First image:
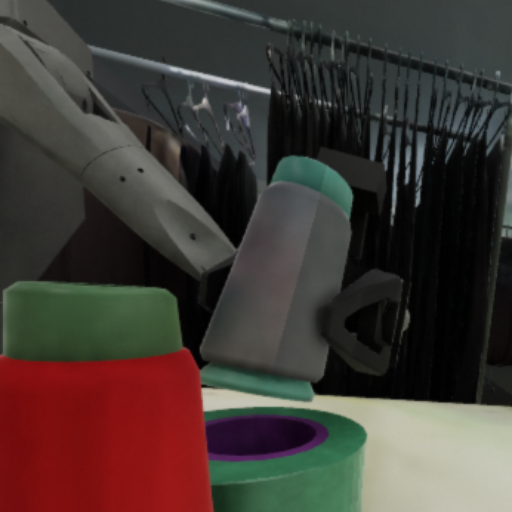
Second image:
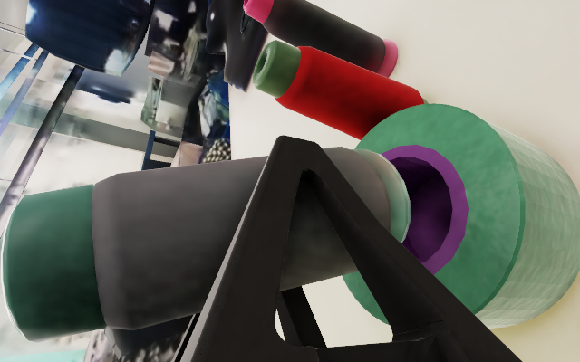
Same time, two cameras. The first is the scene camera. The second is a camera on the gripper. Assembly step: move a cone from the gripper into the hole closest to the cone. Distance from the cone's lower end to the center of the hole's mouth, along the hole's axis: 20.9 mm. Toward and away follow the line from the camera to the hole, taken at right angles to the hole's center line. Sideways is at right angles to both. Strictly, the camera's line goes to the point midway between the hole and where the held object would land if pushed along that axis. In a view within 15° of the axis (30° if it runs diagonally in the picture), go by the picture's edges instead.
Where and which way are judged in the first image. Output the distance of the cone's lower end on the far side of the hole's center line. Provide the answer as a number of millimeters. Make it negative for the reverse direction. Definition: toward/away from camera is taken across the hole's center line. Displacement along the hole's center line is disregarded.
0.0

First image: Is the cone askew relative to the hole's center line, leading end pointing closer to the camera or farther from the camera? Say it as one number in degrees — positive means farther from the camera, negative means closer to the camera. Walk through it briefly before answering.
If it were straight, the cone would be seen about 77° from end-on
It's seen about 87° from end-on
Its rear end leans 87 - 77 = 10° farther from the camera, so its leading end points closer to the camera
Answer: -10

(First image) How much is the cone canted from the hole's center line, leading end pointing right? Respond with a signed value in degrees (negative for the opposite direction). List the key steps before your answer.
Leading end at (258, 392)
50 mm back along its center line: (283, 293)
If it were straight, that would be at (258, 285)
The difference has a component of 25.8 px right
At about 2.47 px/mm, that's 25.8 / 2.47 = 10.4 mm
Its rear end leans asin(10.4 / 50) = 12° that way, so its leading end points left
Answer: -12
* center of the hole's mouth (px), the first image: (257, 433)
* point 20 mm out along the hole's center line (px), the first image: (257, 394)
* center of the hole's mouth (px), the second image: (396, 210)
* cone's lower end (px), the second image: (362, 203)
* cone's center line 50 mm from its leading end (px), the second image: (257, 219)
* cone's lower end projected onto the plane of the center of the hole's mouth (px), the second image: (396, 210)
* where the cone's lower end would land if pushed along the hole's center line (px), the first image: (257, 433)
